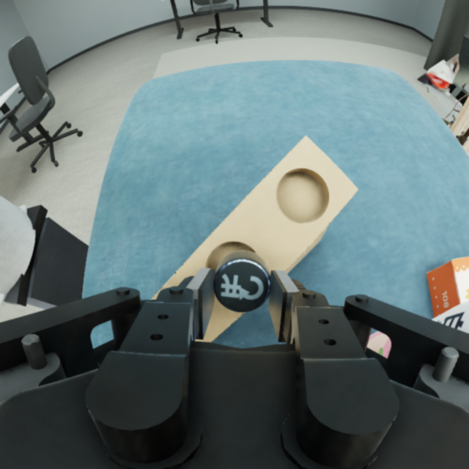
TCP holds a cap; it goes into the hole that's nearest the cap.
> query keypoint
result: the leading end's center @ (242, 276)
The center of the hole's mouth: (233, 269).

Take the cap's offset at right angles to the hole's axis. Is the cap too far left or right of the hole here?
right
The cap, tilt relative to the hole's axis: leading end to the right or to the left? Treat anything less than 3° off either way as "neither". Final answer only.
neither
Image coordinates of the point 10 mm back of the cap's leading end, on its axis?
(242, 281)
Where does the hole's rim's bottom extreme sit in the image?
(233, 296)
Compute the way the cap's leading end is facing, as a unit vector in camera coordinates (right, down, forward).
[0.04, -0.11, 0.99]
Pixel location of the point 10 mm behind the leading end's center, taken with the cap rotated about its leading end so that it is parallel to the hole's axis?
(242, 280)
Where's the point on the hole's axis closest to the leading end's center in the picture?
(232, 275)
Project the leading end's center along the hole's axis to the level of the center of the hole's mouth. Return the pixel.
(242, 269)
